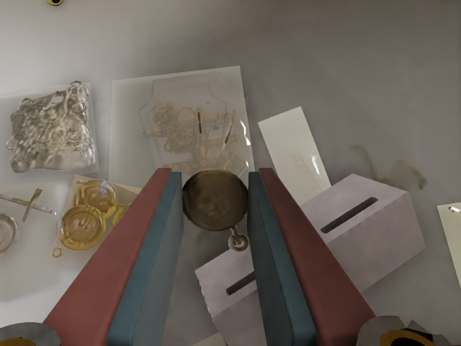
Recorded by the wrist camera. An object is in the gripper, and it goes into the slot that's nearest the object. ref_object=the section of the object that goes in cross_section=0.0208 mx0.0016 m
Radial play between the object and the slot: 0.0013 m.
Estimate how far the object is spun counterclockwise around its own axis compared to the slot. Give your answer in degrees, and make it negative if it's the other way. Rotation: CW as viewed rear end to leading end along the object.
-17

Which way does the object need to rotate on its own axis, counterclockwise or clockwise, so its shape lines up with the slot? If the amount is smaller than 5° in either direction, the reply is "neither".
Counterclockwise

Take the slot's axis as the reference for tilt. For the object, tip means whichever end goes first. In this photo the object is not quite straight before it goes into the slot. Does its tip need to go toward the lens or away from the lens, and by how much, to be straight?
Toward the lens, 4°

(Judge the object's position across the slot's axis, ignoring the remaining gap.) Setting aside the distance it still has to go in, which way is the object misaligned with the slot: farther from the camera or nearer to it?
Farther

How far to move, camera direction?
2.9 mm toward the camera.
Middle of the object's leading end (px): [242, 250]
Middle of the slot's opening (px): [256, 273]
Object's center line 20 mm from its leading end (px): [216, 203]
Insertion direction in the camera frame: [0.43, 0.84, 0.32]
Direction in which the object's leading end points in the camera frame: [0.42, 0.82, 0.38]
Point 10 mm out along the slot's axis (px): [243, 250]
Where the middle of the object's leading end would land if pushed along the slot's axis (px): [253, 269]
